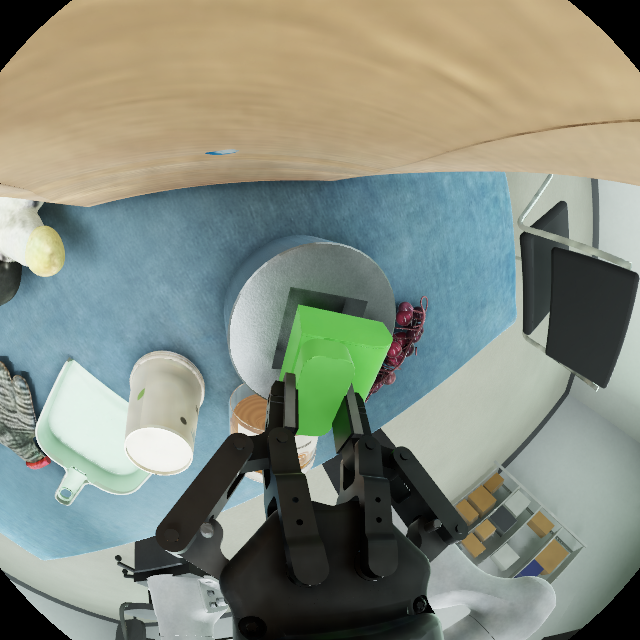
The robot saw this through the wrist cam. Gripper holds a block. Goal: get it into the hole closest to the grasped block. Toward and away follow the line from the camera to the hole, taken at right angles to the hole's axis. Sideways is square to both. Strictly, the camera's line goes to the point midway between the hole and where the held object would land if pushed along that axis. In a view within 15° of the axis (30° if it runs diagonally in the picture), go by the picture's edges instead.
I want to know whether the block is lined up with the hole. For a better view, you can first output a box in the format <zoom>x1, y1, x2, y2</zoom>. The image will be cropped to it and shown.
<zoom>250, 250, 440, 440</zoom>
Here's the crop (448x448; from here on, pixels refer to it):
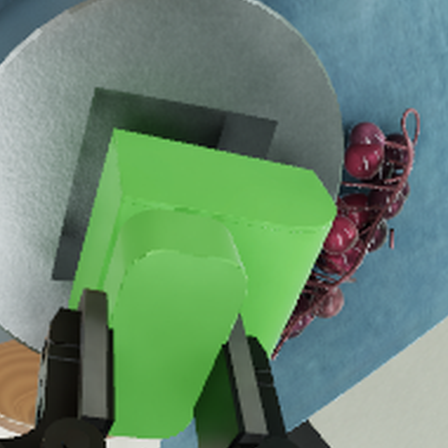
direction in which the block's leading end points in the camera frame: [-0.12, -0.44, 0.89]
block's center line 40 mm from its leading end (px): (211, 323)
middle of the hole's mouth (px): (166, 199)
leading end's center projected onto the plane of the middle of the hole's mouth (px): (172, 221)
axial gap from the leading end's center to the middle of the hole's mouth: 0.013 m
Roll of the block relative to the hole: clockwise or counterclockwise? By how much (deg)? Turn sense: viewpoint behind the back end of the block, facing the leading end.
counterclockwise, 1°
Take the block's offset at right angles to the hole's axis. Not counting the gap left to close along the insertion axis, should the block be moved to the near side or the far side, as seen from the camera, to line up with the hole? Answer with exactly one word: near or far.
near
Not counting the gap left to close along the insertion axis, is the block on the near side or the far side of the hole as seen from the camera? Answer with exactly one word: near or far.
far
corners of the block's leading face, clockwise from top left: (114, 128), (313, 170), (247, 327), (68, 301)
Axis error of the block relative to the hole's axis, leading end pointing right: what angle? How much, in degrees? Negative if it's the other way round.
14
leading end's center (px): (187, 239)
